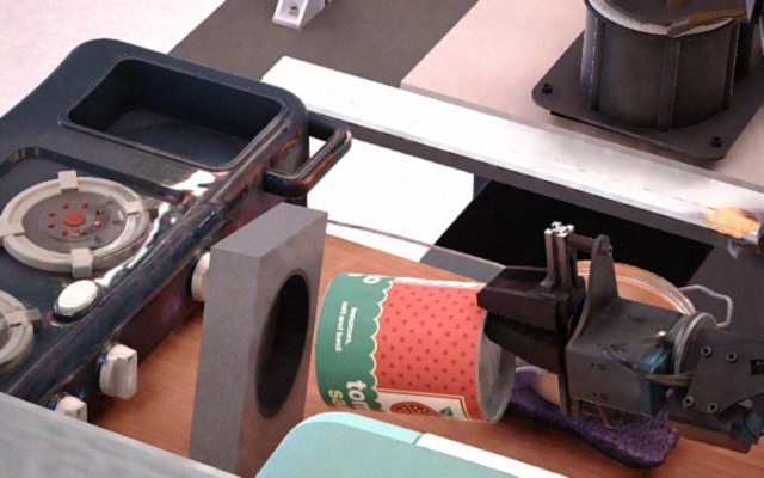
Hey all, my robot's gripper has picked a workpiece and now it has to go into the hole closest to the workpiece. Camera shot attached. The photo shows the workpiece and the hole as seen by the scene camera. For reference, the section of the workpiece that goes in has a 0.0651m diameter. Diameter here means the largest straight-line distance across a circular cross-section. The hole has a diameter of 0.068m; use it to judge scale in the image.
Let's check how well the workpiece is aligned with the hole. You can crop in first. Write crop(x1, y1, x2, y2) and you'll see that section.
crop(200, 90, 570, 460)
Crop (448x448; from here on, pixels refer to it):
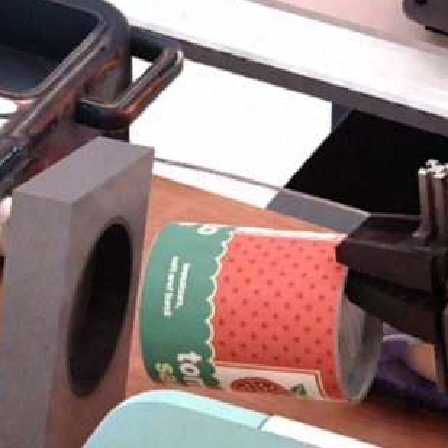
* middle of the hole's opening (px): (100, 306)
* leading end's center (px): (165, 302)
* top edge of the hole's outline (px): (119, 223)
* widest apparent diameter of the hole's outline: 170 px
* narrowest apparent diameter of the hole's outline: 51 px
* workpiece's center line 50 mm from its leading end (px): (285, 313)
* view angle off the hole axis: 73 degrees
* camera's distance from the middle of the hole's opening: 136.8 cm
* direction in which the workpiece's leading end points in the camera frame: [-0.95, -0.07, 0.31]
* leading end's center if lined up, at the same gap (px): (162, 320)
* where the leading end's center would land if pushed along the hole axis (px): (103, 289)
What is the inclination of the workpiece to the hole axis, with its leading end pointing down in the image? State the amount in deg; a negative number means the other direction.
+7
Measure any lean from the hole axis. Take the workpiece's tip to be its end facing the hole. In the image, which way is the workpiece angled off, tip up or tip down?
Tip down
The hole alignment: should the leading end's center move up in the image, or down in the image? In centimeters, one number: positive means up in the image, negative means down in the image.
-0.71
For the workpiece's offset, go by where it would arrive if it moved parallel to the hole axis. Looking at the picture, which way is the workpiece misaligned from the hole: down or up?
Up
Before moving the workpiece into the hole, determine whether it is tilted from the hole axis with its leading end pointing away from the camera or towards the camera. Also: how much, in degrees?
away, 3 degrees
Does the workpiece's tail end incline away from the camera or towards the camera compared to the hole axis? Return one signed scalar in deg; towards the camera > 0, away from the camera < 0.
+3
